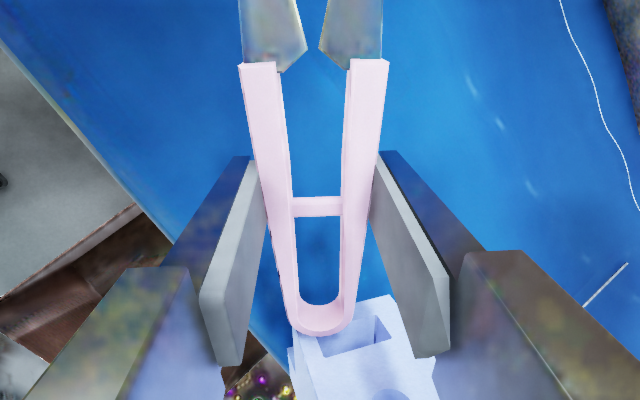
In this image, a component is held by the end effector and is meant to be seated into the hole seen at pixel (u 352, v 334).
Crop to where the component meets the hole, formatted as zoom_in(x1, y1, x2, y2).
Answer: zoom_in(190, 20, 570, 400)
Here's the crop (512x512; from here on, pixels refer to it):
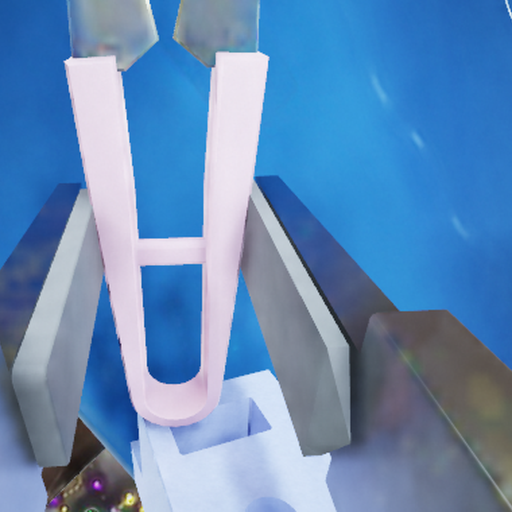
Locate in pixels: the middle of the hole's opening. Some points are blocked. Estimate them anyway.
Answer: (218, 424)
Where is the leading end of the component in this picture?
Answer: (175, 409)
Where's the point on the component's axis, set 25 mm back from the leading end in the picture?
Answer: (173, 328)
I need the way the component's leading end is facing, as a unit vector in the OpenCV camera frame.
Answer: [0.02, 0.87, 0.50]
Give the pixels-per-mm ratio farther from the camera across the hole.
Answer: 3.4
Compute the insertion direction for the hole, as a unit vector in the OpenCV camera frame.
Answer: [0.03, 0.93, 0.38]
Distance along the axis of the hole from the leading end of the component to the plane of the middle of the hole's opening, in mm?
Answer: 2.4 mm
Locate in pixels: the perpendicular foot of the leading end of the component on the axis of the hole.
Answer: (219, 416)
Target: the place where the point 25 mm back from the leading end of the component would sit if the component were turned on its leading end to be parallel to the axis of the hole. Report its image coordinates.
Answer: (172, 318)
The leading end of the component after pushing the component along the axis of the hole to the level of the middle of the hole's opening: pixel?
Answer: (175, 417)
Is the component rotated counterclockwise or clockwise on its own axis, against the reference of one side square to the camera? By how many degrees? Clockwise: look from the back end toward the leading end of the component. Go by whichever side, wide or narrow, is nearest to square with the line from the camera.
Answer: 1.0° counterclockwise
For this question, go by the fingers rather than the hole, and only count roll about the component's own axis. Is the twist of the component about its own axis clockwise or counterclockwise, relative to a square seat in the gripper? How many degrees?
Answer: 0.5° clockwise
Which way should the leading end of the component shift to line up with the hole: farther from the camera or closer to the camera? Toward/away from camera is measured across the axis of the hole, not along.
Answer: Closer
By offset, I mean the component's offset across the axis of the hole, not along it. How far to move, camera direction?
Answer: 1.8 mm toward the camera.
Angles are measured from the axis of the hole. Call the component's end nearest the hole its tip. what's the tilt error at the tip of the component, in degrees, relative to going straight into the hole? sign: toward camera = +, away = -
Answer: -7.6°
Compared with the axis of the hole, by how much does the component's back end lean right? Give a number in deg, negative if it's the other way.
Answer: +0.9
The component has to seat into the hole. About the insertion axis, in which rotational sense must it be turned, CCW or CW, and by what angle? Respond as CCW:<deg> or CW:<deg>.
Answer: CCW:15.6
